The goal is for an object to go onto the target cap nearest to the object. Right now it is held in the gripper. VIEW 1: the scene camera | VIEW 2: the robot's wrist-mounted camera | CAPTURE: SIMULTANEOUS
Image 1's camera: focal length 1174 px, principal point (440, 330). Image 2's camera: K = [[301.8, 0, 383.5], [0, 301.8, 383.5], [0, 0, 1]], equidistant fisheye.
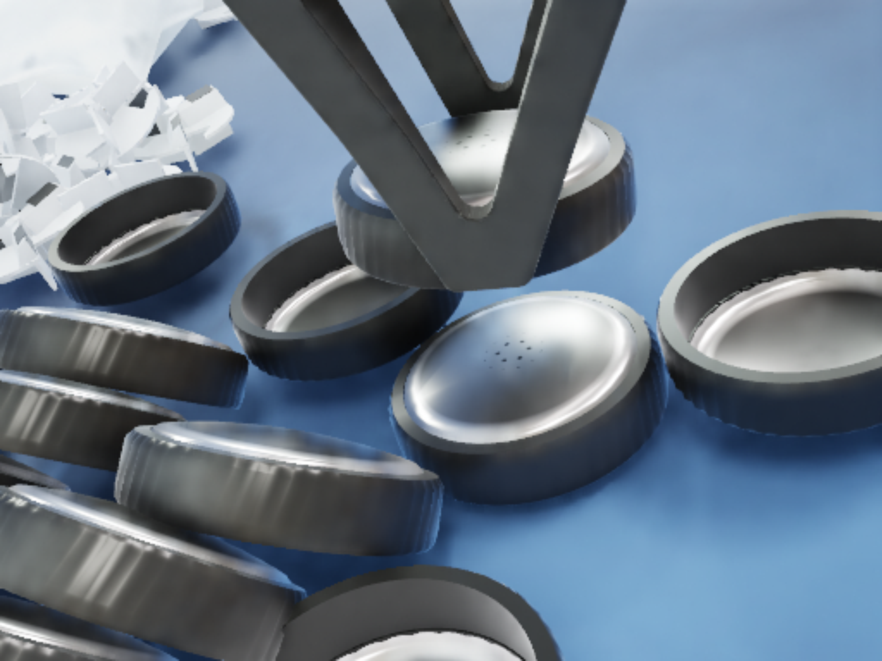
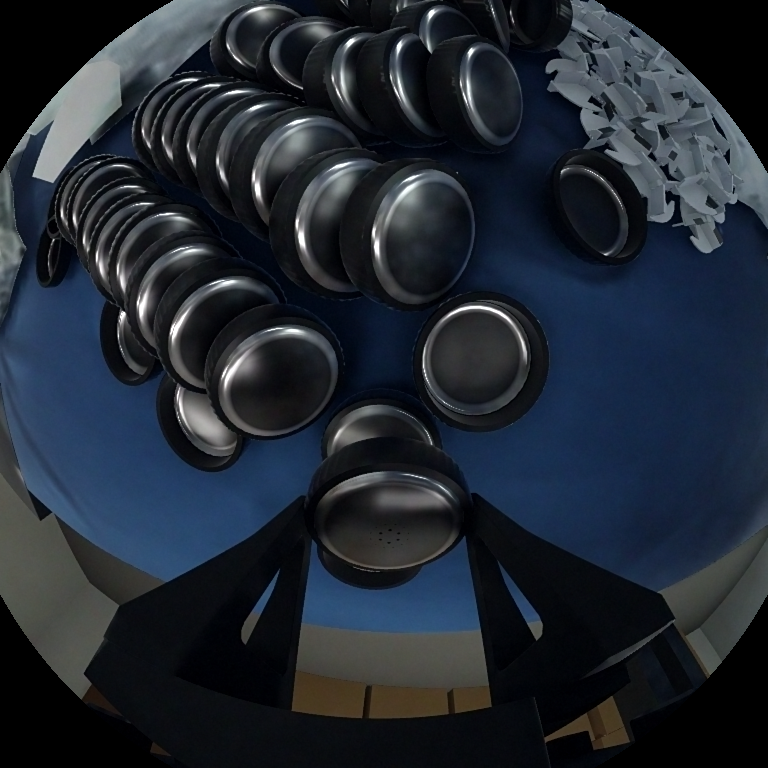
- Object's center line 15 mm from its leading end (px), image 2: (389, 533)

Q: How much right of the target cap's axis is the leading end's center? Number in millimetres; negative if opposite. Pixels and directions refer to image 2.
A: 5

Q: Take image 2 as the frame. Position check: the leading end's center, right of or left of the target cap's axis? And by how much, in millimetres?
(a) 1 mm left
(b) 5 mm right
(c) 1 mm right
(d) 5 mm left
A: b
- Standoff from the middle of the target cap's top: 28 mm

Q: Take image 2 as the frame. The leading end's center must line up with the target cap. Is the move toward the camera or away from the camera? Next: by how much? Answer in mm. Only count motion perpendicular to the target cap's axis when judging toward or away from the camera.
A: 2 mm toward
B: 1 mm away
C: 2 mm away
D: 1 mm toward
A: A

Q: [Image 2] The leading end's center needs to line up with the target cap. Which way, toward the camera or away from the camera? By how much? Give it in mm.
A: Toward, 2 mm

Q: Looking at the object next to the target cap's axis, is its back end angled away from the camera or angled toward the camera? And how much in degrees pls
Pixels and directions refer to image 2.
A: Away, 7°

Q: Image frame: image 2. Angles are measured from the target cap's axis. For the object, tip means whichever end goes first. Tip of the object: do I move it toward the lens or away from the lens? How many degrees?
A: Away from the lens, 7°
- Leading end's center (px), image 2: (388, 502)
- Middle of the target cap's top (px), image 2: (380, 460)
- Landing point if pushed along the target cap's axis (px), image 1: (524, 336)
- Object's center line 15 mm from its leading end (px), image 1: (477, 148)
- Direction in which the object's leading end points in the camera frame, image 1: [0.15, 0.86, 0.48]
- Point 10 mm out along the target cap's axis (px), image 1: (499, 310)
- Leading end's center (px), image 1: (488, 220)
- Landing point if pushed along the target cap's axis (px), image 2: (390, 465)
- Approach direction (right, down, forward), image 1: [0.29, 0.81, 0.51]
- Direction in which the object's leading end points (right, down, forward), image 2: [-0.02, -0.37, 0.93]

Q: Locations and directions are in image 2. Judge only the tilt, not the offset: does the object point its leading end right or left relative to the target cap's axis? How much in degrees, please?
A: Left, 5°

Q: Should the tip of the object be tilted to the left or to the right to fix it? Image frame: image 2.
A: The tip should be tilted to the right.
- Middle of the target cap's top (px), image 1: (512, 351)
